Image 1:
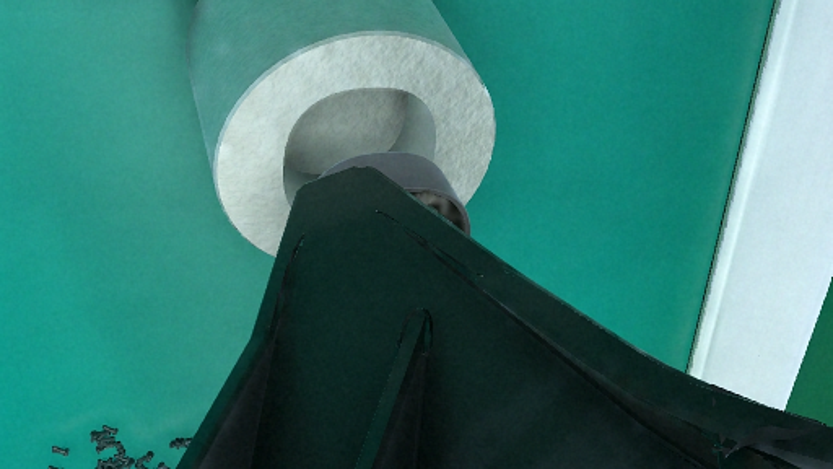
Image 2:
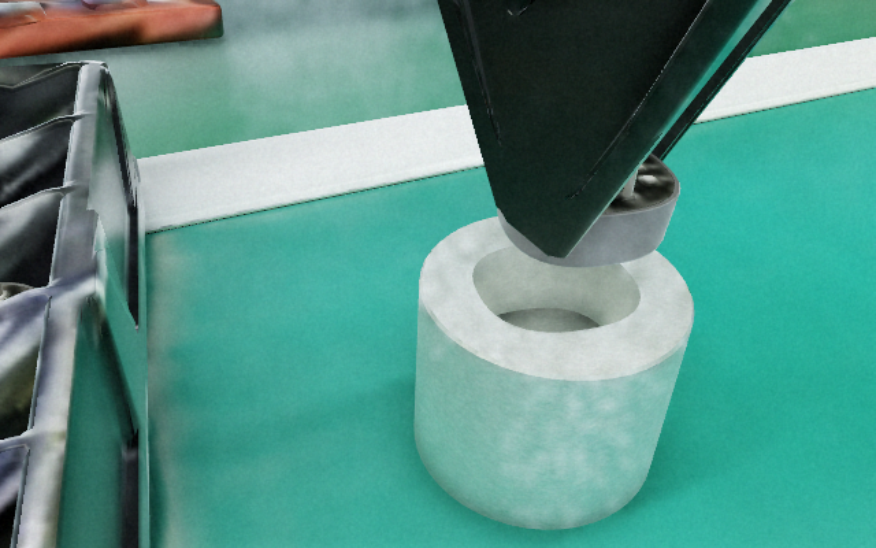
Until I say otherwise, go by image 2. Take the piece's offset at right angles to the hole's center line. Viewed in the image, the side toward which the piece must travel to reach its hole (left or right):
Left

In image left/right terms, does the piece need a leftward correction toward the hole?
Yes

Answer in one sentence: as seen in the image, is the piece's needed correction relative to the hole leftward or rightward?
Its needed correction is leftward.
